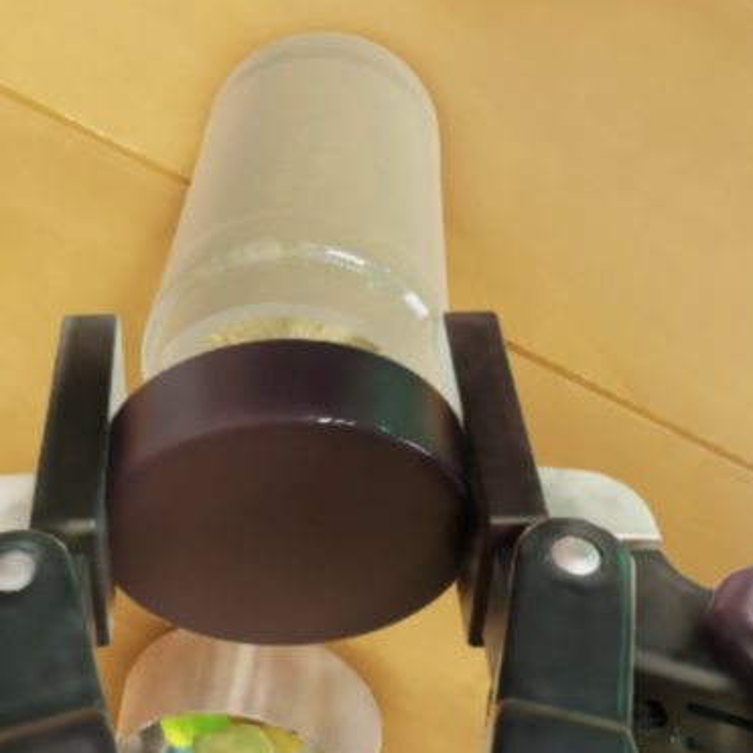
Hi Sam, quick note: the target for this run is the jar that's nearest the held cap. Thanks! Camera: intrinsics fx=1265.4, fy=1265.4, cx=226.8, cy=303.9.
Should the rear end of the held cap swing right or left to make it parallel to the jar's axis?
left
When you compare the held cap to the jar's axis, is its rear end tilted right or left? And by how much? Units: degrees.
right, 7 deg
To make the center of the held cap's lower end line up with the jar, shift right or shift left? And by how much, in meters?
right, 0.0002 m
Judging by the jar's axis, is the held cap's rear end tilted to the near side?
no
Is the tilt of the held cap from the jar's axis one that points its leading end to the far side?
no
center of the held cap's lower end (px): [282, 464]
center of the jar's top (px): [288, 430]
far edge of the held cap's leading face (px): [267, 569]
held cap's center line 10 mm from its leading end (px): [285, 532]
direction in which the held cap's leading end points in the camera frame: [0.00, -0.69, 0.72]
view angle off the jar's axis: 39 deg
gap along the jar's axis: 0.0069 m
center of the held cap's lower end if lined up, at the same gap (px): [284, 465]
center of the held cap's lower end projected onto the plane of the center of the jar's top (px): [287, 429]
